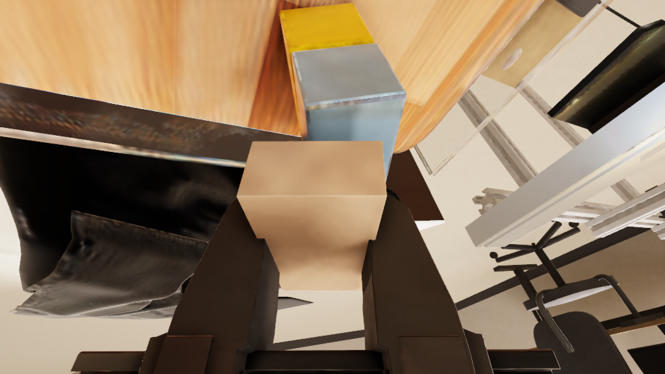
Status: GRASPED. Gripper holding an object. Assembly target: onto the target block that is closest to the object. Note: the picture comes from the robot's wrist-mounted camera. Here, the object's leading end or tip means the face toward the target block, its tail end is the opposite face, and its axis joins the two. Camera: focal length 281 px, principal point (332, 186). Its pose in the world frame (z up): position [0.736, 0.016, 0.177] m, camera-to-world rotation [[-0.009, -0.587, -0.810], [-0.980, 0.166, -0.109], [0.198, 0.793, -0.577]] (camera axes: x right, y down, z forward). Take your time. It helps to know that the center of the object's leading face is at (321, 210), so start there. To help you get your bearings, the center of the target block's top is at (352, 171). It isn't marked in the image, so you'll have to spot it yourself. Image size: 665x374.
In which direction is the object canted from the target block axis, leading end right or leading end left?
right
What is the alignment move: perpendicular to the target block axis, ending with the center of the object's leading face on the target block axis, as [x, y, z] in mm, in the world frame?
[-2.5, -13.5, 0.0]
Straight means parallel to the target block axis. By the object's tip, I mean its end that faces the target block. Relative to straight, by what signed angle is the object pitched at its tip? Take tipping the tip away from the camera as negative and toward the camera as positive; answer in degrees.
-2°
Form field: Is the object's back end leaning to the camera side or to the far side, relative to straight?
The back end leans 2° to the camera side.
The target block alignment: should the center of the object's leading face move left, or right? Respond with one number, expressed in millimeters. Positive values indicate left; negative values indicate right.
-12.9
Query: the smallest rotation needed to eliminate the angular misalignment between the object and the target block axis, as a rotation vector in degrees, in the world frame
[12, -1, 0]
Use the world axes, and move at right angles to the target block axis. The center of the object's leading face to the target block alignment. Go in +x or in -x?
-x
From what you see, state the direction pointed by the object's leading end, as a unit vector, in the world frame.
[-0.01, -0.20, -0.98]
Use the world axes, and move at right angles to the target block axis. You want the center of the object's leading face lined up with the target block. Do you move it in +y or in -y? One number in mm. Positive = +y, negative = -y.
-13.5
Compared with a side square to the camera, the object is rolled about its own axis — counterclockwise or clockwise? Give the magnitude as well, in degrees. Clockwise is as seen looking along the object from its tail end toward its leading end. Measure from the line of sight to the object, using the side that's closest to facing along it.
counterclockwise, 3°
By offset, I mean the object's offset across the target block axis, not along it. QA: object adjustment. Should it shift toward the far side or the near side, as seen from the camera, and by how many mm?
Far side, 4.6 mm
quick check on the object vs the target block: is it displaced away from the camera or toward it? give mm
toward the camera, 4.6 mm
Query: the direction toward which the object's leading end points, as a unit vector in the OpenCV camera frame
[0.01, -0.80, 0.59]
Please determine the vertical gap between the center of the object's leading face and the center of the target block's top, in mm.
15.2 mm
